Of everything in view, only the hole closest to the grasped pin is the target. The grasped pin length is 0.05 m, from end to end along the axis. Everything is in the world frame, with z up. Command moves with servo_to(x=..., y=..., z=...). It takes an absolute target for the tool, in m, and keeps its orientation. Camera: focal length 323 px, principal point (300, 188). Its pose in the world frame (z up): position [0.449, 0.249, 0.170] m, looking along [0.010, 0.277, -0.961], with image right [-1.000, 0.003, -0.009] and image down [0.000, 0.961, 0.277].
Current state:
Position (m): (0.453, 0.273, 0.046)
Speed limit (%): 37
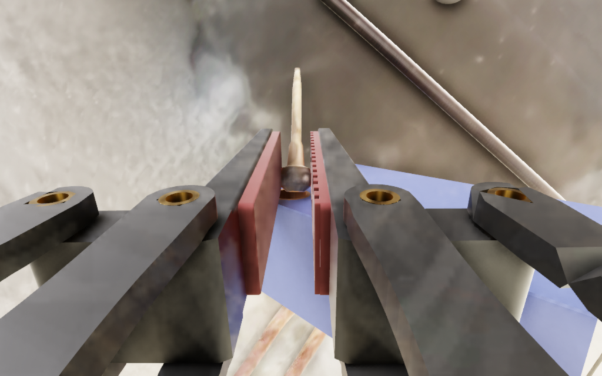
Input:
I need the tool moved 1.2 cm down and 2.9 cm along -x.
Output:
servo_to(x=0.424, y=0.273, z=0.034)
